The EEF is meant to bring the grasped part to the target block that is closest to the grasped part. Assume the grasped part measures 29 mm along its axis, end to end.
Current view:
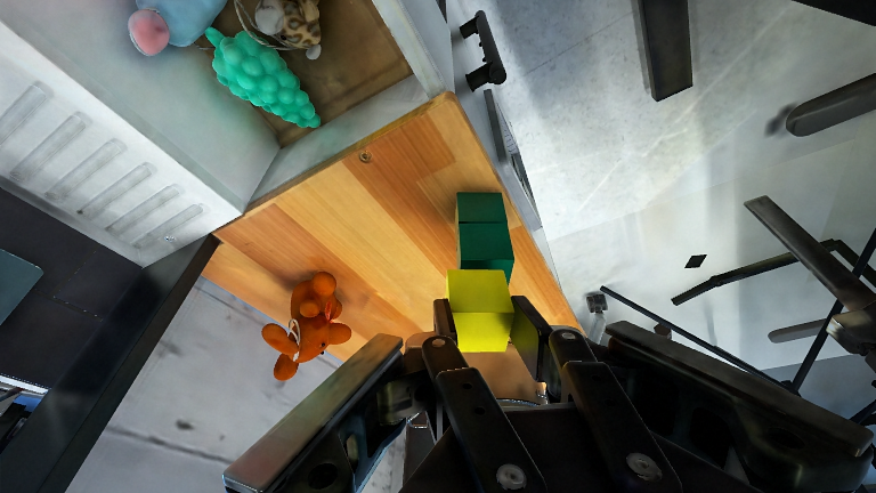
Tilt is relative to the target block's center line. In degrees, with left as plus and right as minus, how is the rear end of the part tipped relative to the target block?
-2.7°
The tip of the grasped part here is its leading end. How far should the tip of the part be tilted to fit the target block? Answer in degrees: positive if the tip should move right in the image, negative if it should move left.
+2.7°
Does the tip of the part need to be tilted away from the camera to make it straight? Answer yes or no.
no
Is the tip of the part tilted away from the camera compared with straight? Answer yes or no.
yes
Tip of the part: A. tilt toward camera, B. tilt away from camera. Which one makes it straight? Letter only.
A
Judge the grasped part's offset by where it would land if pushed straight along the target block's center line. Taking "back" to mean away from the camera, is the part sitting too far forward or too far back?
too far forward
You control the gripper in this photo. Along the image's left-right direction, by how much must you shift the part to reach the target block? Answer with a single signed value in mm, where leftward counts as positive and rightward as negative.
-7.4 mm
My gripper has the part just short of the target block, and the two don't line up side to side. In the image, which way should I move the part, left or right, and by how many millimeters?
Right, 7.4 mm
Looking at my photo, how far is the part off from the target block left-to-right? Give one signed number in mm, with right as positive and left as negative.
-7.4 mm
